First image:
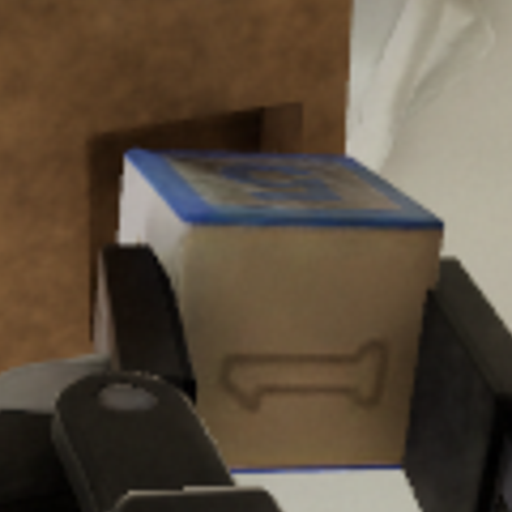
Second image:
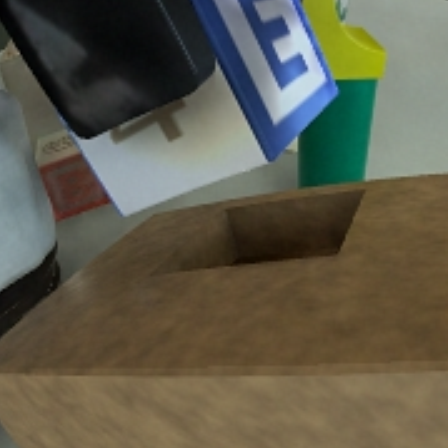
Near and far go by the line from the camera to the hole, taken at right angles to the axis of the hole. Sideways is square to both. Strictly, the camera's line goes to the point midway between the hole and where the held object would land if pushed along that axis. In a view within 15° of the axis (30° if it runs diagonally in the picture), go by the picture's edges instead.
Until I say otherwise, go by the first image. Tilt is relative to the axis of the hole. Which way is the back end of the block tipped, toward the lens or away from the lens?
Toward the lens
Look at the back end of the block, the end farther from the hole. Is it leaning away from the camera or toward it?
Toward it
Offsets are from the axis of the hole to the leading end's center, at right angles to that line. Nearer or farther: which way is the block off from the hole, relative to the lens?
Nearer
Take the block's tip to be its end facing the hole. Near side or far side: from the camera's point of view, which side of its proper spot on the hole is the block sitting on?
Near side
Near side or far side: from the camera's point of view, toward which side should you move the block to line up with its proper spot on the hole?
Far side
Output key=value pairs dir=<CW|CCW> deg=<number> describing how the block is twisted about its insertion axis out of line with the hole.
dir=CW deg=8
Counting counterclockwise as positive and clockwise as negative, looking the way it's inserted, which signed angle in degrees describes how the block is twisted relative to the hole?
-8°
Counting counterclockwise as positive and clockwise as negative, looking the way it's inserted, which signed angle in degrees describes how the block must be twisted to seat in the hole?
8°
